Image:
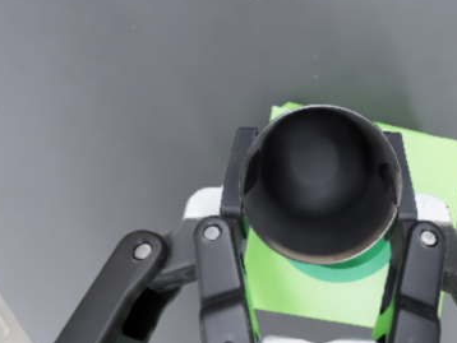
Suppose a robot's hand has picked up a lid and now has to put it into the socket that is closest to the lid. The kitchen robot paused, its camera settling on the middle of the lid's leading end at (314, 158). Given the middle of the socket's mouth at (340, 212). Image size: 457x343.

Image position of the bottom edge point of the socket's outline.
(340, 269)
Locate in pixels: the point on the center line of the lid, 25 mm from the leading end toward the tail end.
(317, 168)
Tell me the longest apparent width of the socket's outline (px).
114
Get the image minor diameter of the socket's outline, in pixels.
112
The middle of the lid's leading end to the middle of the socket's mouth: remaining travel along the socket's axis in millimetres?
3 mm
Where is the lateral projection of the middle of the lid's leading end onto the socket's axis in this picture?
(341, 214)
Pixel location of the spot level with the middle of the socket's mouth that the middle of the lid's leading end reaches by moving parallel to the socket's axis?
(314, 157)
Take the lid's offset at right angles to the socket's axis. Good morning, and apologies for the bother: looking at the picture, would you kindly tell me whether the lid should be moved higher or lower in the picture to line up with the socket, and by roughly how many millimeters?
Lower, by 27 mm
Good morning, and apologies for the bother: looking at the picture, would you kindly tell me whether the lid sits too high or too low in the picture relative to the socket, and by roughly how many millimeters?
Too high, by 27 mm
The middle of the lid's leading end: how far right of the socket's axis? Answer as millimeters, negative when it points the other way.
-13
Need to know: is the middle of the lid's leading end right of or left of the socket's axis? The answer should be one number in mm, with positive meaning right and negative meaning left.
-13
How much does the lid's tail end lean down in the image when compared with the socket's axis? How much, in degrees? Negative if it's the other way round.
3
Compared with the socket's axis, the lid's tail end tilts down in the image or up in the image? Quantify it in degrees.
3° down
